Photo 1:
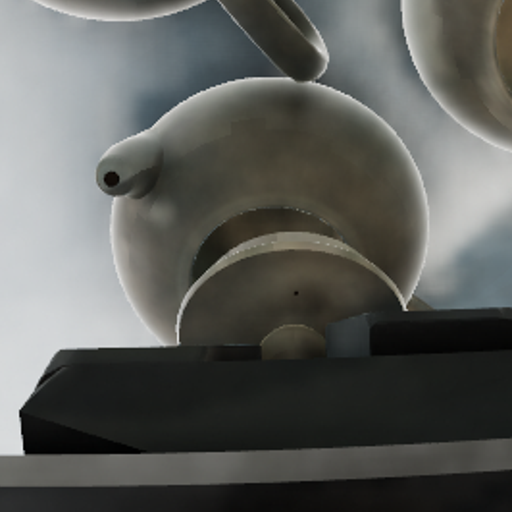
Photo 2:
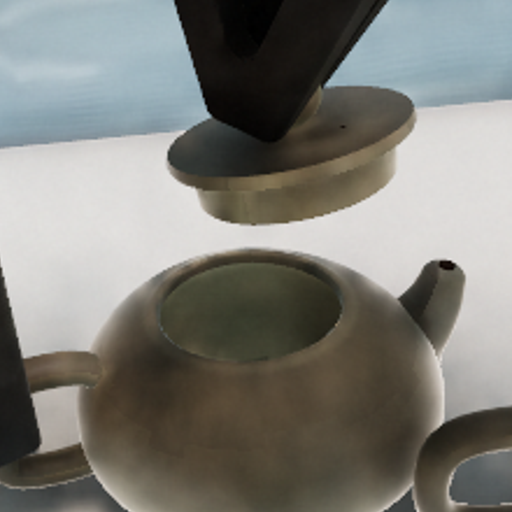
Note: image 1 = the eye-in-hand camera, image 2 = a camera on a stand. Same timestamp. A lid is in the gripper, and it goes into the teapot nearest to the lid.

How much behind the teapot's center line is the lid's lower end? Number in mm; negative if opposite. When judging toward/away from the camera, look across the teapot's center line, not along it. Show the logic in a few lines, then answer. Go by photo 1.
Photo 1: leading end at (291, 301), teapot at (273, 283)
Photo 2: leading end at (297, 183), teapot at (247, 303)
Let g be the gap along the axis, d the offset away from photo 1's camera, and s the offset to the right in photo 1
s ≈ 3.5 mm
In photo 1 it looks 3.8 mm out along the axis: 0.52 g + 0.86 d - 0.01 s = 3.8
In photo 2 it looks 21.0 mm out along the axis: 0.83 g + 0.33 d - 0.45 s = 21.0
Solving: g = 33.5 mm, d = -15.8 mm
So: -15.8
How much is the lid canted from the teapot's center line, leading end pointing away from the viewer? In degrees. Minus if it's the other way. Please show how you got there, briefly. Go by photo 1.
If it were straight, the lid would be seen about 32° from end-on
It's seen about 42° from end-on
Its back end leans 42 - 32 = 10° away from the viewer, so its leading end points toward the viewer
So: -10
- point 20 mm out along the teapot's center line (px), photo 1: (276, 330)
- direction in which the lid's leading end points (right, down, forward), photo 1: [-0.09, -0.63, 0.77]
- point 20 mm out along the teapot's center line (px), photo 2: (241, 221)
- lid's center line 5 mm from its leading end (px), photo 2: (292, 157)
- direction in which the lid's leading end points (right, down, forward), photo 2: [0.23, 0.85, 0.46]
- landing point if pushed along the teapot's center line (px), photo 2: (303, 333)
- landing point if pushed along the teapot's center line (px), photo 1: (285, 223)
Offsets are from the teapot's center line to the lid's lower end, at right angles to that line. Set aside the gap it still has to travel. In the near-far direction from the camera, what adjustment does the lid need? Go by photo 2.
Move it farther from the camera.
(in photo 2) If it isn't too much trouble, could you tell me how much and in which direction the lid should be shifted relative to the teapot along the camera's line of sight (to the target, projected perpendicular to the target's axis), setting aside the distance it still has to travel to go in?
11.8 mm away from the camera
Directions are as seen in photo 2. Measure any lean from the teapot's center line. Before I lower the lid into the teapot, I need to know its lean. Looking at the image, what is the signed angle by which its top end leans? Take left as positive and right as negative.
7°
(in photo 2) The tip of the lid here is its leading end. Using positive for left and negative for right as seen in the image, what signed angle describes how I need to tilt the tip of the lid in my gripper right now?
7°
